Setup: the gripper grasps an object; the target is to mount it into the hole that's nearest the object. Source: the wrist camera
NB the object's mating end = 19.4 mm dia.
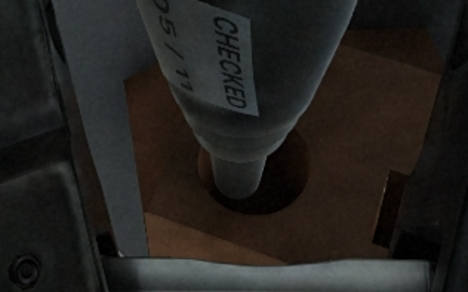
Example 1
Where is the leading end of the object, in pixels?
x=237, y=177
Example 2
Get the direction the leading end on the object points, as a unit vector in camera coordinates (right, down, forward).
[0.01, 0.62, 0.79]
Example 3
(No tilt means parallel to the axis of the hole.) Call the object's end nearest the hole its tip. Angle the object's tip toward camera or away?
toward
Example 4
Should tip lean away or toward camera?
toward
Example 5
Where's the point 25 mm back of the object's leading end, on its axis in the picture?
x=238, y=126
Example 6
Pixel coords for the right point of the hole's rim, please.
x=310, y=163
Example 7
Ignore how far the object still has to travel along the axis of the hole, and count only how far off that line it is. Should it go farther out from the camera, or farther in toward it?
Farther out from the camera, 5 mm.
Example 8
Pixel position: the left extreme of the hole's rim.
x=198, y=159
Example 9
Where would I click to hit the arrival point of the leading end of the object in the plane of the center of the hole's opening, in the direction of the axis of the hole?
x=237, y=183
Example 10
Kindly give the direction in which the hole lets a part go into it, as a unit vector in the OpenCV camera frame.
[0.02, 0.66, 0.75]
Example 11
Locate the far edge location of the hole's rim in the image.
x=255, y=111
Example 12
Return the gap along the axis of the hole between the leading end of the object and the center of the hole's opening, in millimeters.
3
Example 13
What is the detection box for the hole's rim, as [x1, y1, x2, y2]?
[198, 111, 310, 215]
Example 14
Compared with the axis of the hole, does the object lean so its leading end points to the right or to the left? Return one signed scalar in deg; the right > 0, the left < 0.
0
